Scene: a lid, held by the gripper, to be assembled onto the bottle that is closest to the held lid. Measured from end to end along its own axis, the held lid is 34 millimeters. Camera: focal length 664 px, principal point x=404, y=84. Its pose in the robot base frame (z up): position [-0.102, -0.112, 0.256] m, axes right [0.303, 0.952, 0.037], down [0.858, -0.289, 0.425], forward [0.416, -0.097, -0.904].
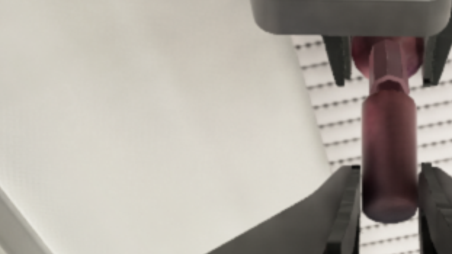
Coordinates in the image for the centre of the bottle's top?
x=389, y=93
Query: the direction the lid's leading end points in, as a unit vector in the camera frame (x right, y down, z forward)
[-0.02, -0.78, 0.63]
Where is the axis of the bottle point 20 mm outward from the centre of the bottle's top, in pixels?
x=390, y=124
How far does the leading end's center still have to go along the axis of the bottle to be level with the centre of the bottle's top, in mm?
14 mm
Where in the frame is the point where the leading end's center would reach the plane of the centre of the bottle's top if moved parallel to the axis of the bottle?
x=388, y=84
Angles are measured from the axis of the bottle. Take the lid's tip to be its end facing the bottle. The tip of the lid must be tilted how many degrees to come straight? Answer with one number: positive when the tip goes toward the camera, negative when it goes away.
-26°
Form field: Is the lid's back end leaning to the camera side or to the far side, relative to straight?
The back end leans 26° to the far side.
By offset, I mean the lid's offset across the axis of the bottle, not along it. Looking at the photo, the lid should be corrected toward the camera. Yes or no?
No
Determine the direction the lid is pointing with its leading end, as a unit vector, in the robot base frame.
[-0.41, 0.14, -0.90]
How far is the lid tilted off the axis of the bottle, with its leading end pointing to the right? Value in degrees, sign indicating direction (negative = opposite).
+1
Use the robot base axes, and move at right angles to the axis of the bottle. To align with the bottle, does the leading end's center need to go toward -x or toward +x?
+x
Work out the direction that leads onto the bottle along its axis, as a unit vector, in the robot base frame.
[0.00, 0.00, -1.00]
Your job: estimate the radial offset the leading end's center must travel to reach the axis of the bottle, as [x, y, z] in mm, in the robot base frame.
[2.9, -0.5, 0.0]
